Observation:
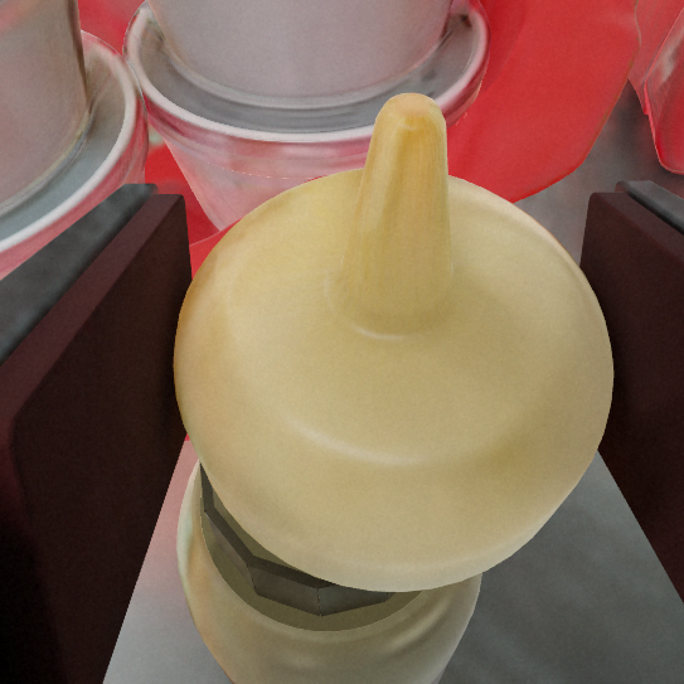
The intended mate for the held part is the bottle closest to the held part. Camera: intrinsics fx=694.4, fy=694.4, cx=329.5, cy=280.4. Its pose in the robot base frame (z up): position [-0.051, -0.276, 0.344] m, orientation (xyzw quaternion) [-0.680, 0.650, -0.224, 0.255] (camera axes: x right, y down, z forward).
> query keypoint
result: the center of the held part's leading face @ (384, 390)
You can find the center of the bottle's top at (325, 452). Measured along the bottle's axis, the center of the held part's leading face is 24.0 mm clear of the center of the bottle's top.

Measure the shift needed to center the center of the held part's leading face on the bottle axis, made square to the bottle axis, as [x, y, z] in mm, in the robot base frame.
[3.7, 7.6, 0.0]

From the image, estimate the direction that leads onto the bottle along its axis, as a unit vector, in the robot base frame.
[0.00, 0.00, -1.00]

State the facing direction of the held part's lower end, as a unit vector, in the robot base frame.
[0.09, 0.01, -1.00]

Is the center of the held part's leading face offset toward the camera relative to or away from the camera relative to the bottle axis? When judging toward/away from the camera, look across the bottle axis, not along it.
Toward

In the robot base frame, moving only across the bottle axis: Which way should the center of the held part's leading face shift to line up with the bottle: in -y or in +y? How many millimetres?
7.6 mm +y

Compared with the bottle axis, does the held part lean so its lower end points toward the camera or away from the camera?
Away

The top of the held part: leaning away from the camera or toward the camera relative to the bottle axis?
Toward

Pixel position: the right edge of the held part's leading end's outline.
(575, 390)

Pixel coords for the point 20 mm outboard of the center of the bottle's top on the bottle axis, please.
(320, 378)

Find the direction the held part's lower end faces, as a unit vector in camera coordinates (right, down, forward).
[0.02, 0.56, 0.83]

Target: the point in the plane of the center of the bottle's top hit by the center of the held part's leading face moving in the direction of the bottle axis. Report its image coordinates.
(378, 479)

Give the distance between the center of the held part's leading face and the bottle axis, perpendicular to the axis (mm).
8.5
